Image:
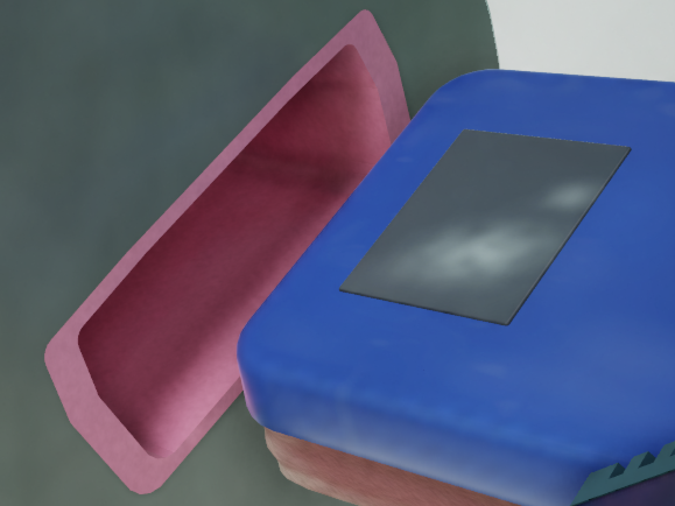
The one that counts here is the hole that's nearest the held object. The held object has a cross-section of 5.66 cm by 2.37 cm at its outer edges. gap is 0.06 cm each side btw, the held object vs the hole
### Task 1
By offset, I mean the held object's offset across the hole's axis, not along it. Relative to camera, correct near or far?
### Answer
Near
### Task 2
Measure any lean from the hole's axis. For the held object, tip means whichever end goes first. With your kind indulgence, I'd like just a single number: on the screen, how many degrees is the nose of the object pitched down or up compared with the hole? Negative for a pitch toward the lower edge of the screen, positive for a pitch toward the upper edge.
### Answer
-2°
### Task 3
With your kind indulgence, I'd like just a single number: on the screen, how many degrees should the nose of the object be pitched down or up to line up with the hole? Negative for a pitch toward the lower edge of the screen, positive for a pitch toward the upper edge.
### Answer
+2°
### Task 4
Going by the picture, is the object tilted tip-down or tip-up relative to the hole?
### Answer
tip-down
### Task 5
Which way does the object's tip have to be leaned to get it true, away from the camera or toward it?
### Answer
Away
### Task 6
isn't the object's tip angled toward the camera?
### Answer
yes
